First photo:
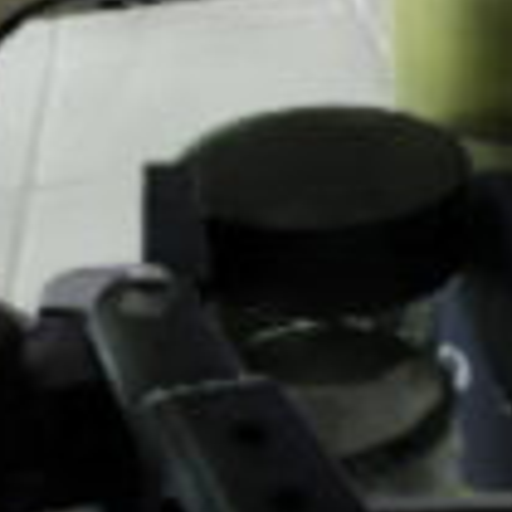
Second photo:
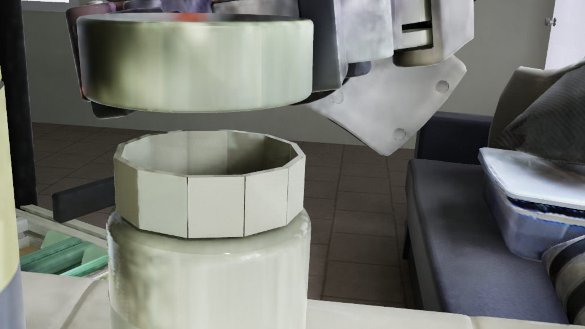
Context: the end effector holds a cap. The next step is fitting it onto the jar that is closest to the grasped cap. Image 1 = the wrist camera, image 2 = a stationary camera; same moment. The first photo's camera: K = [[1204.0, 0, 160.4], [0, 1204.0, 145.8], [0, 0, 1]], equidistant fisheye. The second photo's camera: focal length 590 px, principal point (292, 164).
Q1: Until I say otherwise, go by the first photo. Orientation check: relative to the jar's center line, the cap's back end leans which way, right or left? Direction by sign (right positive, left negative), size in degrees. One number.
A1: 1
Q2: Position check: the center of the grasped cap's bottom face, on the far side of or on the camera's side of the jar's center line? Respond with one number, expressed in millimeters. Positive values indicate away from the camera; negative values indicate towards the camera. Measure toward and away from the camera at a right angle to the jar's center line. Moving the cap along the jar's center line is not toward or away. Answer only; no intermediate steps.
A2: 2
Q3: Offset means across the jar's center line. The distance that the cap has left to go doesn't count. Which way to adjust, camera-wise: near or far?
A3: Near.
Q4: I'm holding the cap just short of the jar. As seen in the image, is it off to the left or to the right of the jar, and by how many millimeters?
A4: To the right, 2 mm
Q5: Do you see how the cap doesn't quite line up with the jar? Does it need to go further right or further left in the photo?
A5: It needs to go further left.
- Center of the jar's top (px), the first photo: (318, 321)
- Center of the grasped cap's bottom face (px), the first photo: (323, 247)
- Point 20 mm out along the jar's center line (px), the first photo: (309, 205)
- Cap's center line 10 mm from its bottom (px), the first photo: (320, 186)
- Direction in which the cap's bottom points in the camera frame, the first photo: [0.11, 0.91, 0.40]
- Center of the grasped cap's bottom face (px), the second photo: (200, 92)
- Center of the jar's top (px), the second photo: (210, 149)
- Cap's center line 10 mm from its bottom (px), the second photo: (198, 40)
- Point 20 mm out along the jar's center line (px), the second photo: (210, 50)
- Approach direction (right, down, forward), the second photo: [-0.04, 0.96, 0.28]
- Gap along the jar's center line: 12 mm
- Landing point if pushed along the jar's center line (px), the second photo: (200, 151)
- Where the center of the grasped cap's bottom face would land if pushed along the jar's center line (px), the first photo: (328, 314)
